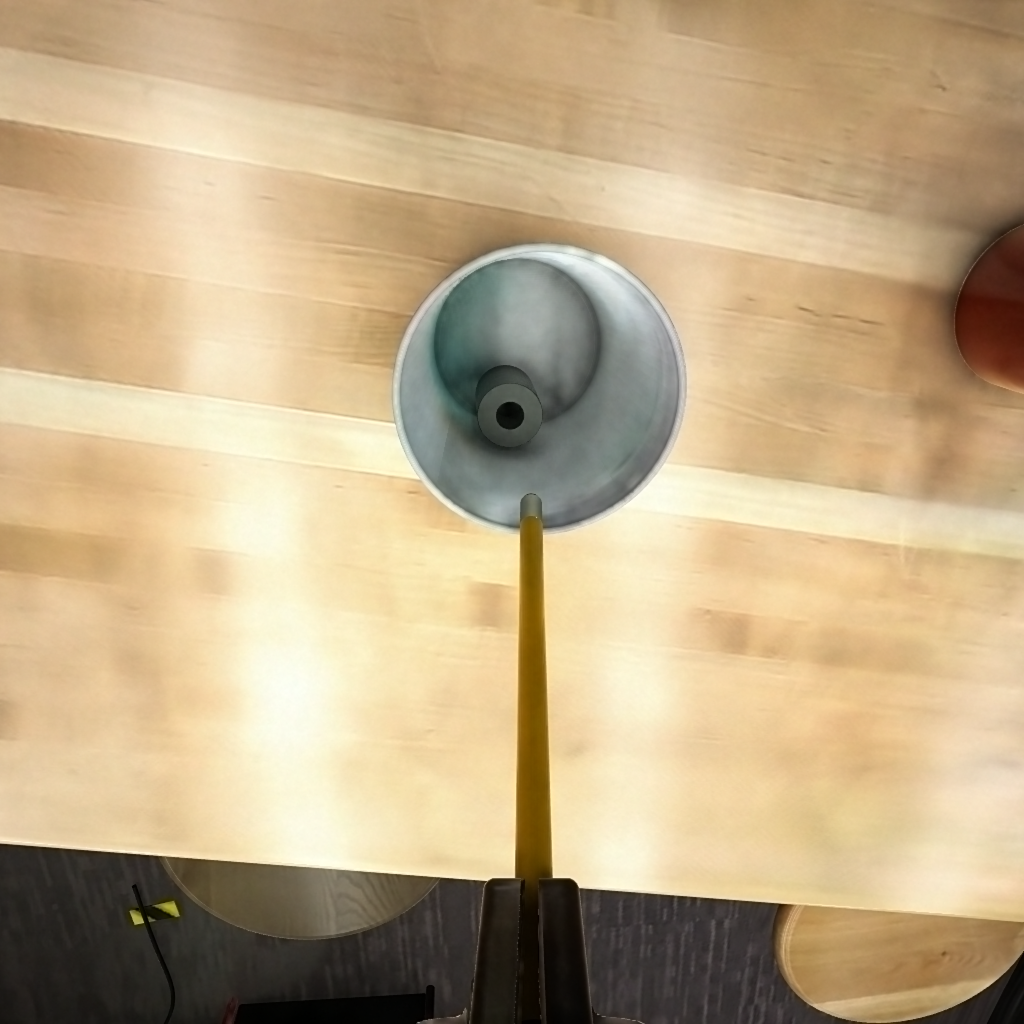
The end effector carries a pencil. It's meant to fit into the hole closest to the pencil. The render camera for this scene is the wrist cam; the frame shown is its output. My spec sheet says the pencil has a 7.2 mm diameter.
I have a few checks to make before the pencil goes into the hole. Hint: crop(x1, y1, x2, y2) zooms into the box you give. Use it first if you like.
crop(410, 350, 600, 540)
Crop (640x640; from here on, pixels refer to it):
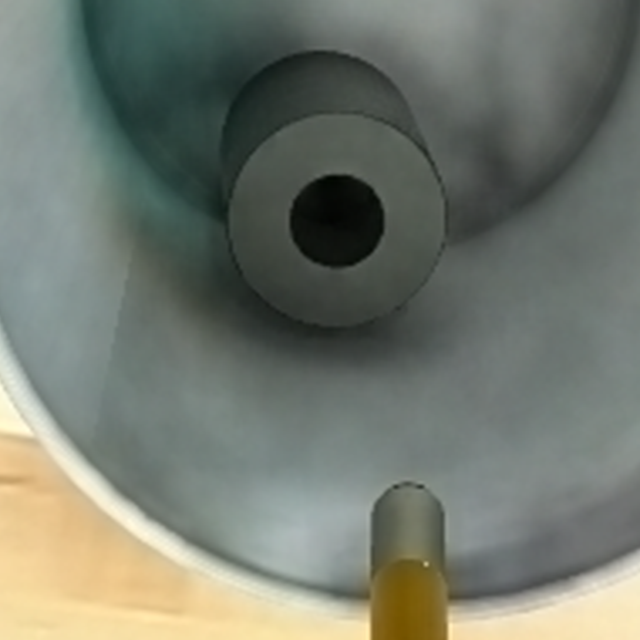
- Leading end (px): (407, 505)
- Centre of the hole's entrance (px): (337, 221)
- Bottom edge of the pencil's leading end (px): (407, 532)
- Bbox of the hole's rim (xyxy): [289, 174, 385, 268]
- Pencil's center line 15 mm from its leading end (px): (408, 590)
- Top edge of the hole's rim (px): (337, 173)
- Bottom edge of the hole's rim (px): (337, 268)
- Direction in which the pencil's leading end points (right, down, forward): [0.02, -0.54, 0.84]
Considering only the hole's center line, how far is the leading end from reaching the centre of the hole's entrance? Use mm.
Unclear from nearly end-on: about 56 to 90 mm. A look from the side would settle it.
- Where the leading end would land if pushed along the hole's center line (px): (353, 286)
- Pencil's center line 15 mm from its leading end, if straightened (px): (421, 561)
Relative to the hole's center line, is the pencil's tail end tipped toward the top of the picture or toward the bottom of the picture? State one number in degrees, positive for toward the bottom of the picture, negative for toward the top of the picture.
12.0
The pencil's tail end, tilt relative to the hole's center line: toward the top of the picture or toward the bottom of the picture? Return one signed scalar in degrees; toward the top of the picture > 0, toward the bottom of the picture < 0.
-12.0
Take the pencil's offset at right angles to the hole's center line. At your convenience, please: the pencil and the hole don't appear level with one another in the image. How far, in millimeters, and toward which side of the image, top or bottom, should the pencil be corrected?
Toward the top, 8.6 mm
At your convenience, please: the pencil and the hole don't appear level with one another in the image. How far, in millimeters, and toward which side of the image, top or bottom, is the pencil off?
Toward the bottom, 8.6 mm
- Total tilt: 12.9°
